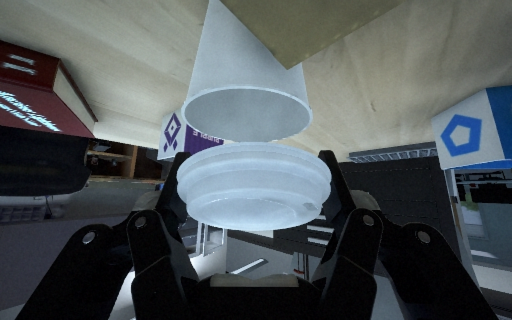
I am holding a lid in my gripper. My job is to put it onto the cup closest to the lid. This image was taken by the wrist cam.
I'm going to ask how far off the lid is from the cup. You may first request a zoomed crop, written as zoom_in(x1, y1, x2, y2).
zoom_in(130, 70, 380, 320)
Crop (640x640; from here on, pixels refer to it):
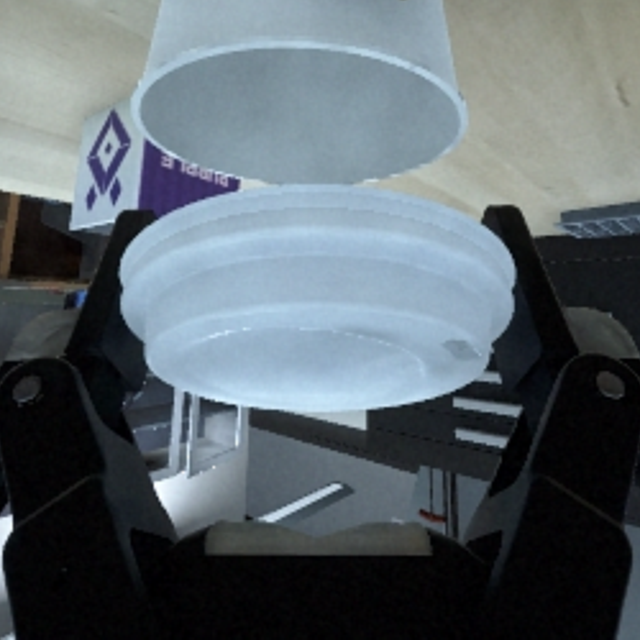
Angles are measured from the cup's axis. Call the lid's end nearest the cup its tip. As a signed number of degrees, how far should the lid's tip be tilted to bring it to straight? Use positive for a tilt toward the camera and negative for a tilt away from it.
+24°
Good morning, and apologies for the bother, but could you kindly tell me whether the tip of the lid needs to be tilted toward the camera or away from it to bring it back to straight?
Toward
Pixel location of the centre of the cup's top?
[302, 140]
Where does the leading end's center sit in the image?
[318, 305]
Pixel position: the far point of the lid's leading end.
[314, 363]
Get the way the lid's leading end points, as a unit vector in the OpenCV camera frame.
[0.00, -0.82, 0.57]
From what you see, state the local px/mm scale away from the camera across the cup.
1.6
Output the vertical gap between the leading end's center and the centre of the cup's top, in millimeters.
40 mm
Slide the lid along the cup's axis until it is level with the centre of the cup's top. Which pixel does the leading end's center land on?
[321, 140]
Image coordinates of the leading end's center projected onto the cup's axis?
[298, 305]
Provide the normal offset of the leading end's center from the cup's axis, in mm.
5 mm
